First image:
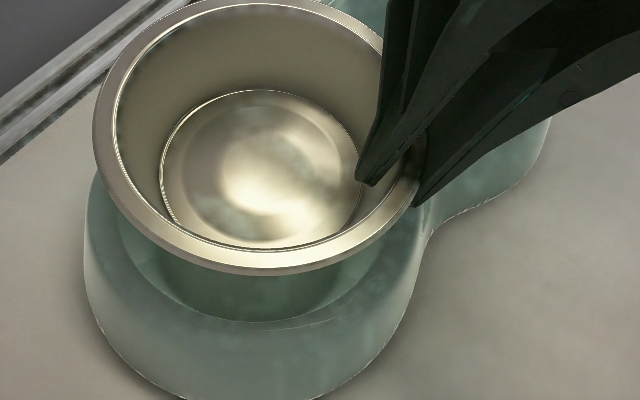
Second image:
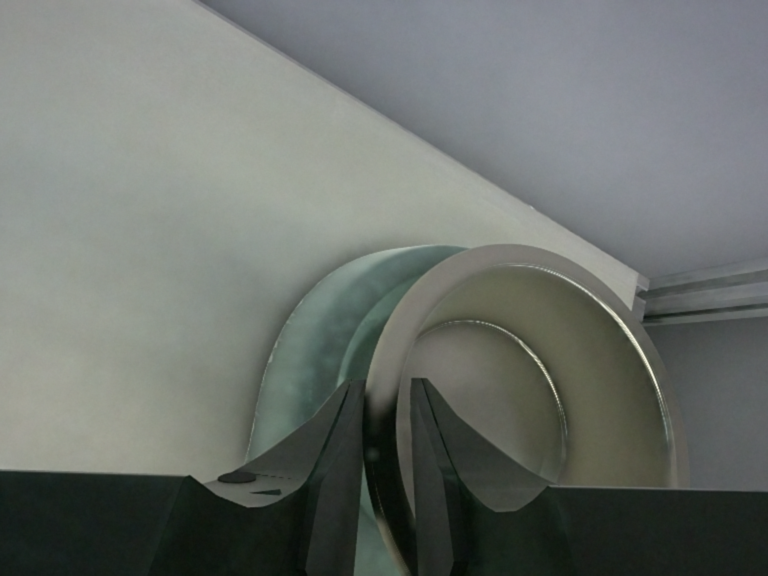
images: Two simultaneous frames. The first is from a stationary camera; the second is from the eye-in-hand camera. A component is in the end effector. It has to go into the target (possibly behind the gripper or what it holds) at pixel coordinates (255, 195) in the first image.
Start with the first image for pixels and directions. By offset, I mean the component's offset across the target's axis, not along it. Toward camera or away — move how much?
8.3 mm toward the camera.

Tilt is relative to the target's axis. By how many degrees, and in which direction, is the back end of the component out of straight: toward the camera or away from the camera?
7°, toward the camera

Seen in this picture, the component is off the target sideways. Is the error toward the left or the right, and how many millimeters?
Toward the right, 2.6 mm
